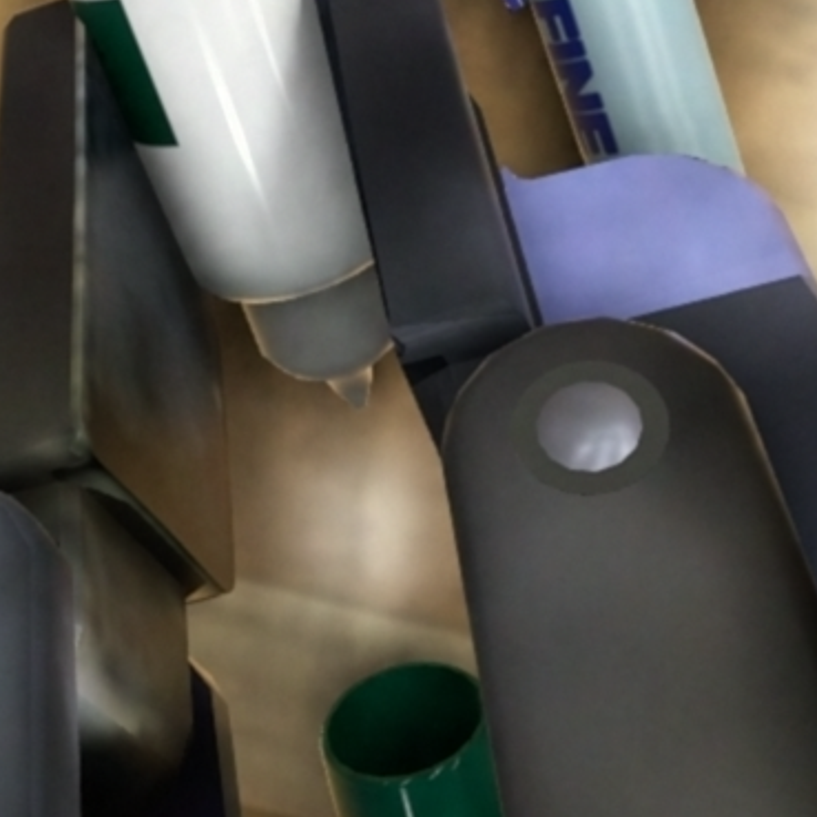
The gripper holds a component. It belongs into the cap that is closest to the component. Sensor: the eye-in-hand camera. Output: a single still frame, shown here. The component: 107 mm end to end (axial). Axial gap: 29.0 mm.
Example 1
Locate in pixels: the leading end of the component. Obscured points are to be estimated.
(360,404)
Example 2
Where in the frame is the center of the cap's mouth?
(404,718)
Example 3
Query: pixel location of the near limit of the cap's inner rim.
(419,773)
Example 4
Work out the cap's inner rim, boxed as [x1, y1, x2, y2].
[328, 665, 483, 778]
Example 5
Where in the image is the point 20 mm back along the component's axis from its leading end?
(286,190)
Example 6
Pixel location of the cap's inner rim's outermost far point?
(390,670)
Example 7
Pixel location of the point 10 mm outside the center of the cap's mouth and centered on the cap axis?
(374,623)
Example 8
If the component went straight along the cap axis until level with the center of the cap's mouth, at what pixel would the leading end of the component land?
(447,692)
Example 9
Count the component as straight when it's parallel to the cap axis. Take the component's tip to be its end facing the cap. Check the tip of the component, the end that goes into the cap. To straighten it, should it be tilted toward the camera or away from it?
Toward the camera
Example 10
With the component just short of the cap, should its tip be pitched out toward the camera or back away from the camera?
Out toward the camera
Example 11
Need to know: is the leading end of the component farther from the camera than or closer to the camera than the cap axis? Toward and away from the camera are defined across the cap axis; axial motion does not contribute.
farther
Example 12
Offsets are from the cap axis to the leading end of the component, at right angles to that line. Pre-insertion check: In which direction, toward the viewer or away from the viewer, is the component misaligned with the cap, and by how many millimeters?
Away from the viewer, 2 mm
